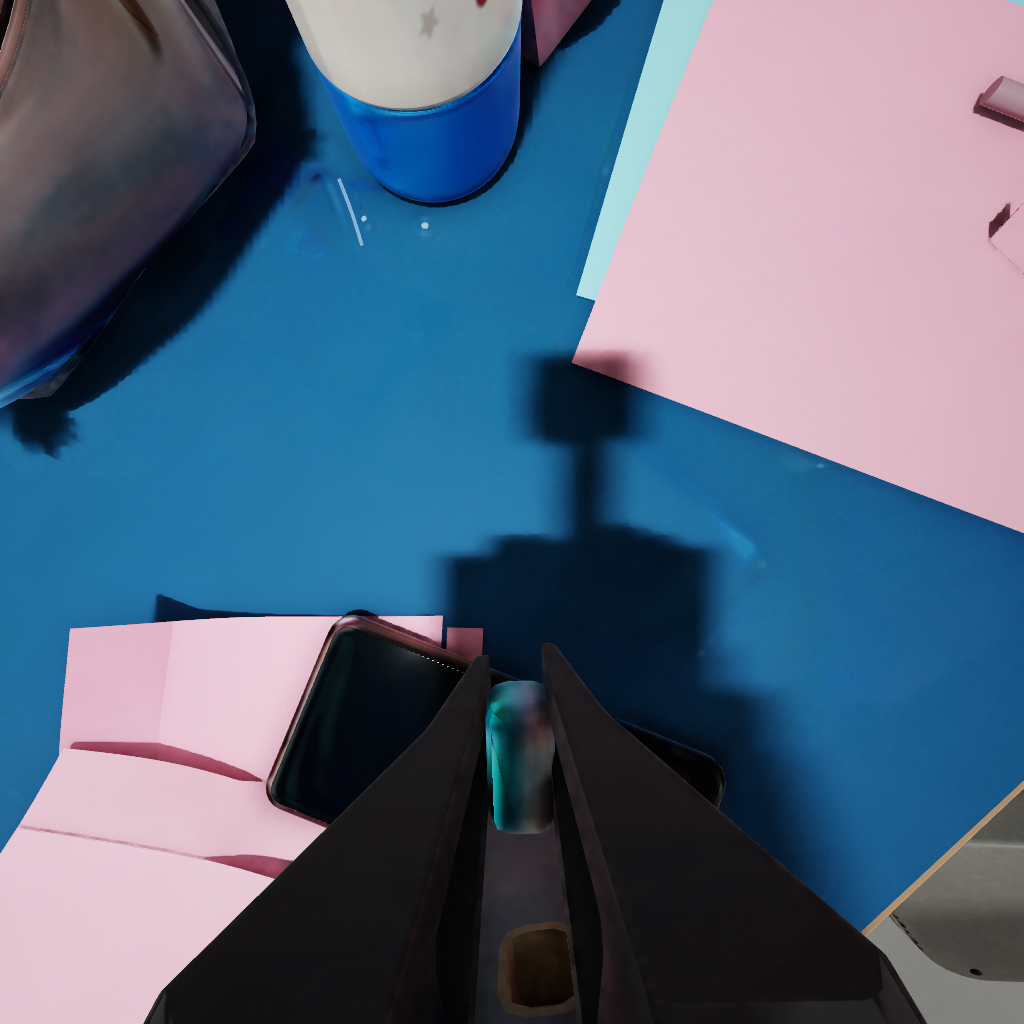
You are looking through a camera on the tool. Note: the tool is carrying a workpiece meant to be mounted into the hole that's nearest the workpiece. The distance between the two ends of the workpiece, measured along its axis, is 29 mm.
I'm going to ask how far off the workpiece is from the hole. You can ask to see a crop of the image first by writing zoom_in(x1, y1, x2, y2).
zoom_in(340, 474, 890, 1024)
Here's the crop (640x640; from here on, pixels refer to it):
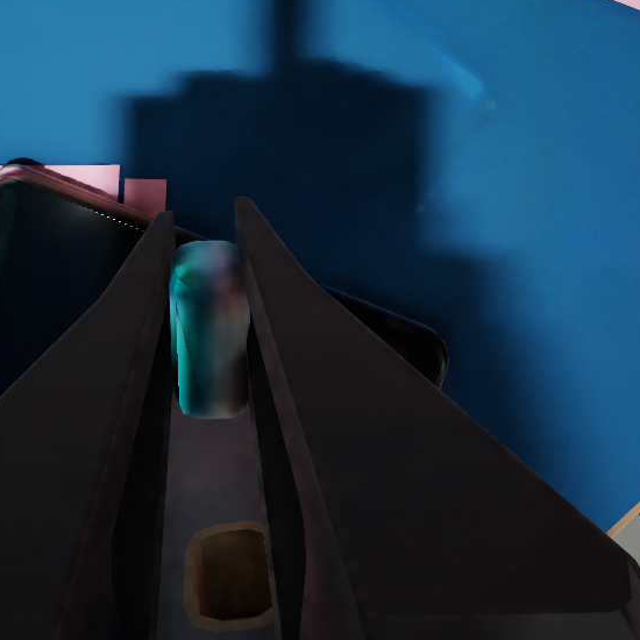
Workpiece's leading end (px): x=212, y=396
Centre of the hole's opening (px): x=233, y=571
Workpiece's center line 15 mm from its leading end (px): x=210, y=320
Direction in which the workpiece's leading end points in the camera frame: [0.03, 1.00, 0.08]
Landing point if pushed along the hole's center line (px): x=234, y=571
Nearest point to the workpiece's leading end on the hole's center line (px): x=211, y=396
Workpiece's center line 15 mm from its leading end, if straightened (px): x=202, y=316
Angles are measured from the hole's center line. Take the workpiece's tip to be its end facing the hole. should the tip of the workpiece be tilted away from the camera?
no
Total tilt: 9.0°
